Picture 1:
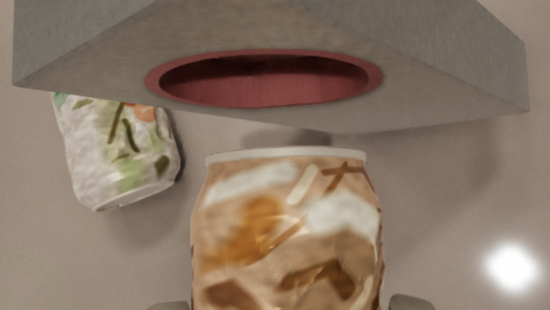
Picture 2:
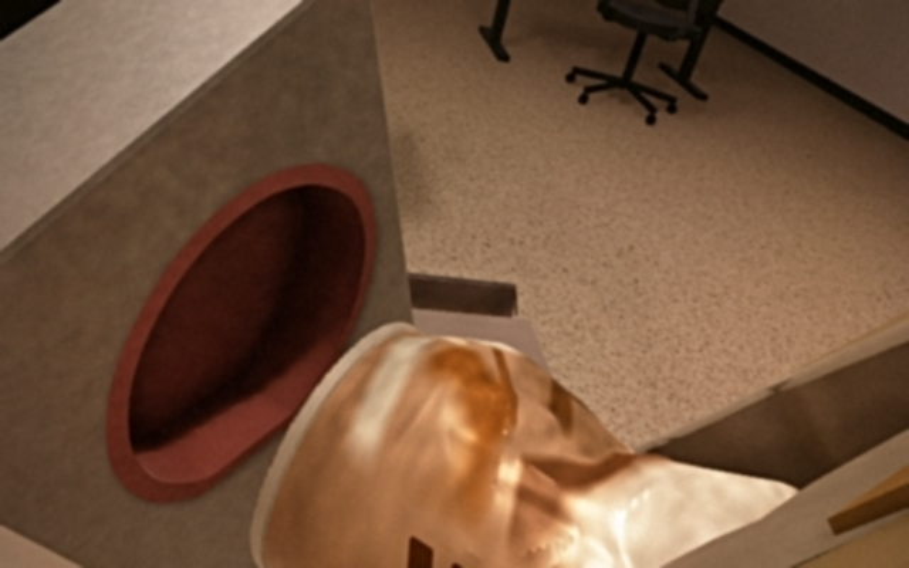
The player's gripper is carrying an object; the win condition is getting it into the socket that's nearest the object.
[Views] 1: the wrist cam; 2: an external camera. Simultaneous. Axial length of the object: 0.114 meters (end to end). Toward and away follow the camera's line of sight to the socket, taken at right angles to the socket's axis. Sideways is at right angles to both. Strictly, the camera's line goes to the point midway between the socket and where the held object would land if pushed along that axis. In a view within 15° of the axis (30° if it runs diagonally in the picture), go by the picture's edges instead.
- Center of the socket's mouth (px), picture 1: (264, 86)
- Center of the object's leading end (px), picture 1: (285, 156)
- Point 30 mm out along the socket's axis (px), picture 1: (267, 182)
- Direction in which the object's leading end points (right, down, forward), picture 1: [-0.03, -0.99, 0.11]
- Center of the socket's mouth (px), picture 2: (266, 335)
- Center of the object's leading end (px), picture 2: (343, 443)
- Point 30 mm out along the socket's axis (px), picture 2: (390, 409)
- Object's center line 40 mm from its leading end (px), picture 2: (518, 547)
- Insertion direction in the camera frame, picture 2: [-0.85, -0.43, 0.31]
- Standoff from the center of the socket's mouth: 20.8 mm
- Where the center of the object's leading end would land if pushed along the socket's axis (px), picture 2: (265, 394)
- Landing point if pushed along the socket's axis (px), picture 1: (283, 97)
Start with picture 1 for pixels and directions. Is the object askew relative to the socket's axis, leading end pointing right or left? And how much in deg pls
0°
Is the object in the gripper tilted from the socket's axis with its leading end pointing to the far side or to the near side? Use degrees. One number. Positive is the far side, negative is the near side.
+1
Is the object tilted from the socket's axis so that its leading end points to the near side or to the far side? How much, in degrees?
Far side, 1°
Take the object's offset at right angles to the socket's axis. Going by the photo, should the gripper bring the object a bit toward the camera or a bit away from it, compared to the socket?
A bit toward the camera, 15.6 mm.
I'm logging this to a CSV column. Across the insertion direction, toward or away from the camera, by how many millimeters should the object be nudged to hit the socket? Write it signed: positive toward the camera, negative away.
15.6
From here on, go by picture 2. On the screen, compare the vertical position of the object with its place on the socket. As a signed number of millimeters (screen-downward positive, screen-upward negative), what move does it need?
-10.0 mm
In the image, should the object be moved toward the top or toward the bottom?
Top
